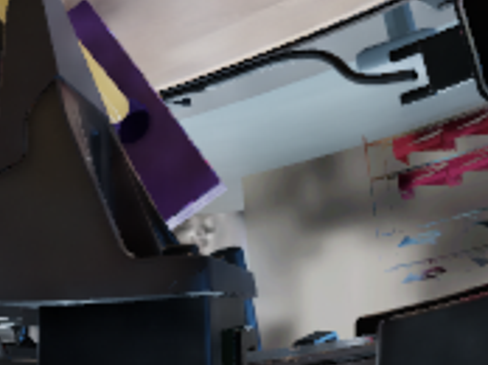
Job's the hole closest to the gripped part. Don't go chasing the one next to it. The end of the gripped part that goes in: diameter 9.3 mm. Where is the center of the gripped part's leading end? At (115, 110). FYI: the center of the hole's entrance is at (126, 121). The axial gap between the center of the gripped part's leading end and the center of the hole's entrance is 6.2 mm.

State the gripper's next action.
Tilt the gripped part's tail end 5° to the right and 10° toward the bottom of the picture, pivoting on its leading end. Move the gripped part 1.8 mm to the right and 2.3 mm toward the bottom of the picture. Then slide it straight in.

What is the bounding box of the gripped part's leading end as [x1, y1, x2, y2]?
[100, 95, 130, 125]

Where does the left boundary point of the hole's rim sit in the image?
(104, 124)

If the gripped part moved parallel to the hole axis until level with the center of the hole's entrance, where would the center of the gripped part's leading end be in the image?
(120, 114)
